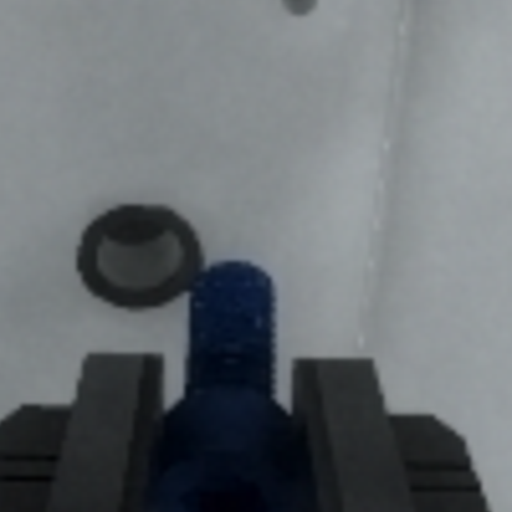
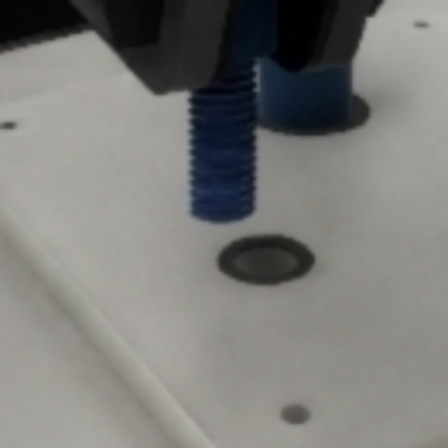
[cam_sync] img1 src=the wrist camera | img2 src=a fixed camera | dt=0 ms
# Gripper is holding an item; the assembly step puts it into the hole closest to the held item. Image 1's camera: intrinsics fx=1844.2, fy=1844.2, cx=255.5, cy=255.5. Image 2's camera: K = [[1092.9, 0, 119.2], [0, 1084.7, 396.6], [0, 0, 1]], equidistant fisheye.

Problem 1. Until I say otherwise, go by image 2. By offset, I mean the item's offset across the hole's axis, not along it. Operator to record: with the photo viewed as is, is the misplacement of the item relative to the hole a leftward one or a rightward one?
Leftward
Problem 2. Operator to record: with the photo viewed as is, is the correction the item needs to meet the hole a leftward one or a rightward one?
Rightward
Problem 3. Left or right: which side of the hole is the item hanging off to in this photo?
left
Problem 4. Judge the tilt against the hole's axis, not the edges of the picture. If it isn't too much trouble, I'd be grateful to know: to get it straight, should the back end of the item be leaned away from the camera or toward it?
Toward
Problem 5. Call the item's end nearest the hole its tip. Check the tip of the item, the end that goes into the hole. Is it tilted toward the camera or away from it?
Toward the camera
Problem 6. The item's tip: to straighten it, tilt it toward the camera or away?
Away, by 10°.
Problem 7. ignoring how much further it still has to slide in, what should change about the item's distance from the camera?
make it farther
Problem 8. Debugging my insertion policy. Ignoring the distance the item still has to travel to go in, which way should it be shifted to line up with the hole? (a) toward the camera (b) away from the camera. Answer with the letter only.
b
